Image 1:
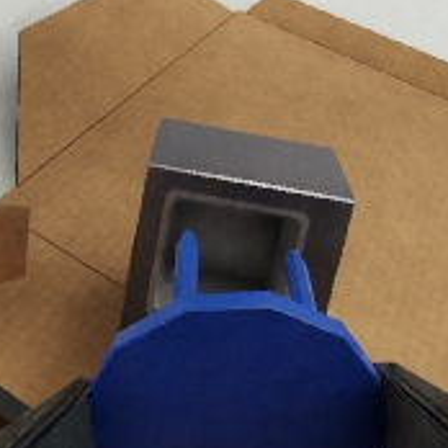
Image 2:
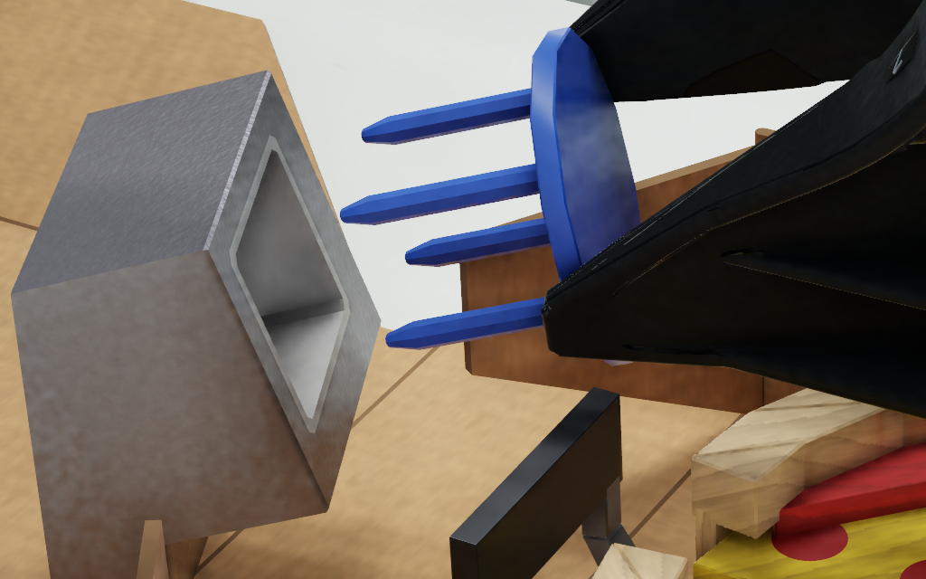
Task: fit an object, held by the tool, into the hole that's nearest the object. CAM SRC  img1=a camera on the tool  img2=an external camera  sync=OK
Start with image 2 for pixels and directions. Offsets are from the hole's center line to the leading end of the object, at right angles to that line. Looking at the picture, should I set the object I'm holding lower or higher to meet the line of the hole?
lower
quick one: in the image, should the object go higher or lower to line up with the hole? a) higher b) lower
b
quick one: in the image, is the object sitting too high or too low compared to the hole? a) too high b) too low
a
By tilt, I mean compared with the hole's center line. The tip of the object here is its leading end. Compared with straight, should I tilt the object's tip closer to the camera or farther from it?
Farther from the camera.
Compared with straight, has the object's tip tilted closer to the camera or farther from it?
Closer to the camera.
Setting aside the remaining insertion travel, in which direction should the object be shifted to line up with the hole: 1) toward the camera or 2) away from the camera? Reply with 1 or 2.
2
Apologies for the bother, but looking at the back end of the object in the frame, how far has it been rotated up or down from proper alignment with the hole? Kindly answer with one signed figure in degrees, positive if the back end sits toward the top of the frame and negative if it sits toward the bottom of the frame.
-2°
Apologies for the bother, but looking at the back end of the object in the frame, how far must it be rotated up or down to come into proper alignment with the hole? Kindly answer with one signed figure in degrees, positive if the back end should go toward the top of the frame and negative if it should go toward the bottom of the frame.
+2°
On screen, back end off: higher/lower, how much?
Lower, 2°
